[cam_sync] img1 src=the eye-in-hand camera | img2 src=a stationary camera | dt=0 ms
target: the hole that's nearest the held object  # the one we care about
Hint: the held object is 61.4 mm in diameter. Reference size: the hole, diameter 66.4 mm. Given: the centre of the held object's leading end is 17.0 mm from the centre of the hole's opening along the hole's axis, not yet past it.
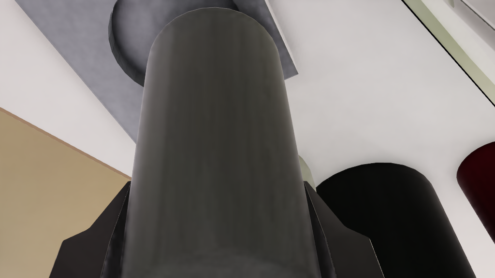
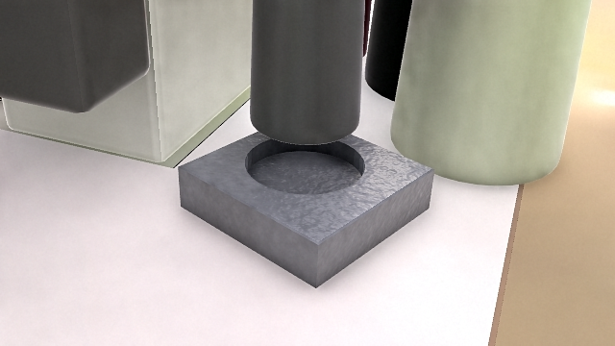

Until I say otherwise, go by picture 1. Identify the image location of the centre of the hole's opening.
(178, 40)
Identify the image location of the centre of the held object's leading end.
(214, 68)
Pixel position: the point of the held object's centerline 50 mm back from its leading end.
(216, 133)
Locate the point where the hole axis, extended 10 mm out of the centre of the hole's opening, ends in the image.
(177, 50)
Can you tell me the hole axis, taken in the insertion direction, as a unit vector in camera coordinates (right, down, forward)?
[-0.08, -0.63, 0.77]
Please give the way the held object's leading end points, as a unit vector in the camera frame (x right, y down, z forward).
[-0.07, -0.63, 0.78]
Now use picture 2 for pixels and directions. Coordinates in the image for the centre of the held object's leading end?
(304, 120)
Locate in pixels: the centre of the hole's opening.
(305, 162)
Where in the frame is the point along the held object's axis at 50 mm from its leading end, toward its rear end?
(307, 35)
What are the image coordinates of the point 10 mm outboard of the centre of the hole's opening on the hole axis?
(305, 146)
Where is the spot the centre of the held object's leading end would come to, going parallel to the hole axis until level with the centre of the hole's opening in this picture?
(303, 146)
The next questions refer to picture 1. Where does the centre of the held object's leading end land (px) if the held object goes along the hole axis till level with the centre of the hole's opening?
(213, 50)
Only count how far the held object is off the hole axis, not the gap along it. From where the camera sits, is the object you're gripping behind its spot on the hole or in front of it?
Behind
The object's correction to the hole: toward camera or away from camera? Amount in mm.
Toward camera, 5 mm.
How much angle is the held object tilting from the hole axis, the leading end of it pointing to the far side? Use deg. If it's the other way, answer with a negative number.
0
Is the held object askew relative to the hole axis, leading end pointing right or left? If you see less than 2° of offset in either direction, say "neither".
neither
